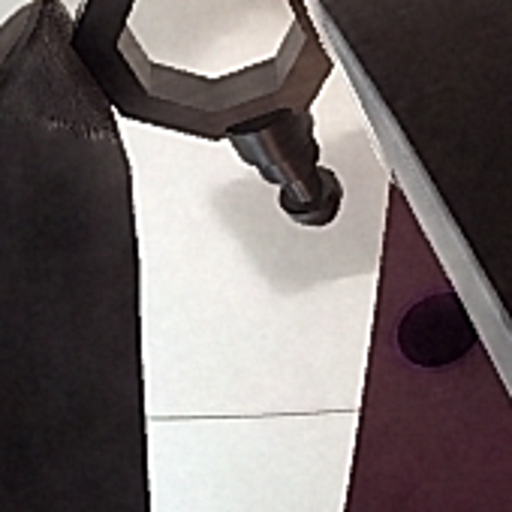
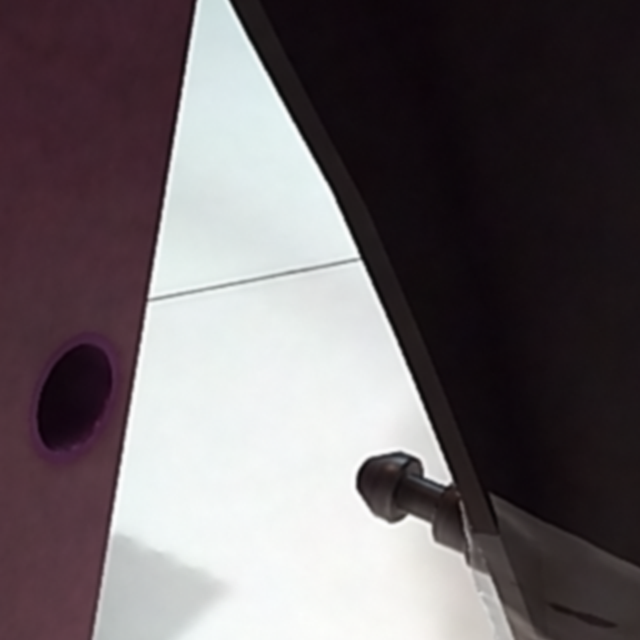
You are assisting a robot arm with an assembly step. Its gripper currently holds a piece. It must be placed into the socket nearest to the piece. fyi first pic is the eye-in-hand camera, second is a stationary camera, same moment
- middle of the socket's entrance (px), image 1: (439, 328)
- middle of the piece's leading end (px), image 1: (322, 215)
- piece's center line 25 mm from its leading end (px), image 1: (216, 34)
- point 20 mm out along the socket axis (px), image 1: (384, 234)
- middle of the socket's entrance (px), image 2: (75, 398)
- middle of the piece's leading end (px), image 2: (363, 473)
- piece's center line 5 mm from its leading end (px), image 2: (413, 494)
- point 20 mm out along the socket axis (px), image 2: (261, 476)
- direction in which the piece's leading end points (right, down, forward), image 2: [-0.86, -0.39, 0.33]
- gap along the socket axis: 27.5 mm
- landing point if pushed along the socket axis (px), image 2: (104, 368)
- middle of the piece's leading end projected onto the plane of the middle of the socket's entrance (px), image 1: (408, 349)
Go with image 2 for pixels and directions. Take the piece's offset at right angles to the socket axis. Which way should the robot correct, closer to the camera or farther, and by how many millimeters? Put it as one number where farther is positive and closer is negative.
-2.5 mm
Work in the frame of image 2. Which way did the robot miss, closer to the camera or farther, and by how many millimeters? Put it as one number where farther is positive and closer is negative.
+2.5 mm
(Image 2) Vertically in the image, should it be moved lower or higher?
Lower
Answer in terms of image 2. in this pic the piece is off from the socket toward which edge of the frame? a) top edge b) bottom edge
a
